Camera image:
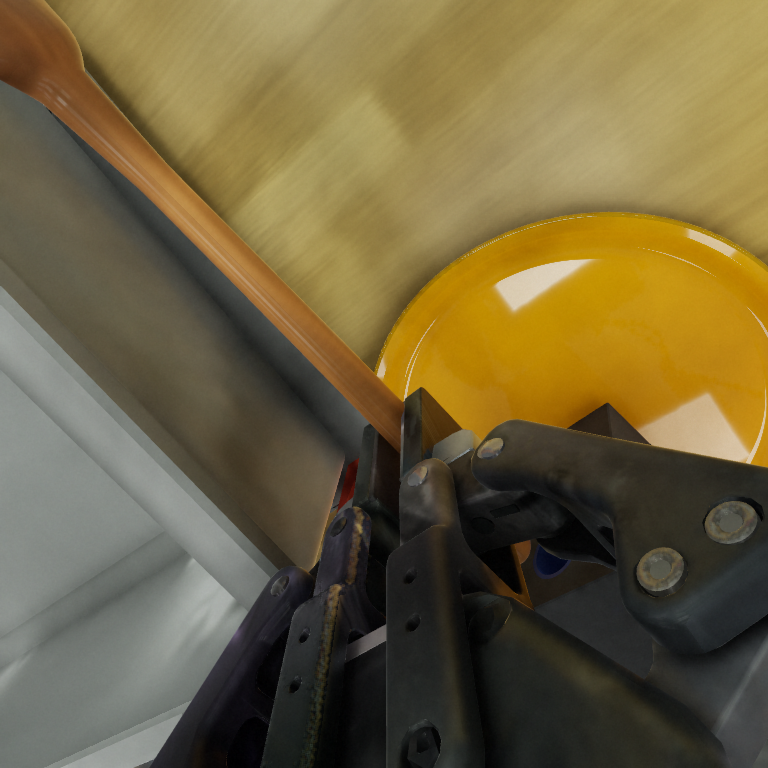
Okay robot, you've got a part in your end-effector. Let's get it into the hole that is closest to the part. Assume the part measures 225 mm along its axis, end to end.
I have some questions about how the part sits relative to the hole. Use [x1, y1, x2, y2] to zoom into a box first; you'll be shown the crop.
[460, 480, 660, 680]
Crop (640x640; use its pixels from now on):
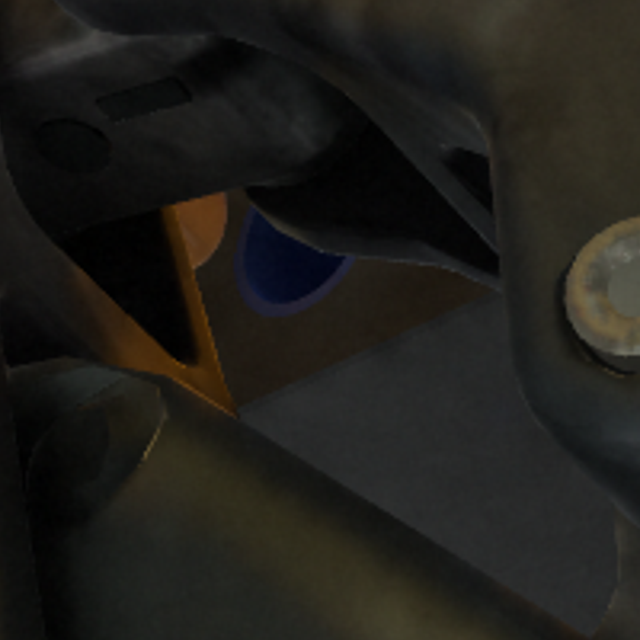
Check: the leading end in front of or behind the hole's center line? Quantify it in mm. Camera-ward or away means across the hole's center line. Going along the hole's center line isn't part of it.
in front, 11.3 mm
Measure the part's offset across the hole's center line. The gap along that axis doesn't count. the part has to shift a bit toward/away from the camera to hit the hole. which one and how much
away, 11.3 mm
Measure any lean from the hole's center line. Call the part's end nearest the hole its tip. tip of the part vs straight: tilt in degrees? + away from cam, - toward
+9.8°
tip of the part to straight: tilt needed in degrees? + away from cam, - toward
-9.8°
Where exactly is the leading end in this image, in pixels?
(202, 235)
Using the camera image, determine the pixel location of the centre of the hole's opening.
(303, 225)
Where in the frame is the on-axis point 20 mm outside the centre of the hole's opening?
(170, 107)
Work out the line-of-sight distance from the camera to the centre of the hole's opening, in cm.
21.0 cm
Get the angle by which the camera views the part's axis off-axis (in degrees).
49.6°
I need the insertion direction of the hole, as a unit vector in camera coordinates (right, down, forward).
[0.73, 0.66, 0.18]
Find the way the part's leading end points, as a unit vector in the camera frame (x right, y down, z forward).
[0.65, 0.68, 0.34]
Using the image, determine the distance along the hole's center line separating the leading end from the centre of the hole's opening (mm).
14.6 mm
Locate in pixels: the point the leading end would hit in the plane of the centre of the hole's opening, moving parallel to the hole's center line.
(304, 326)
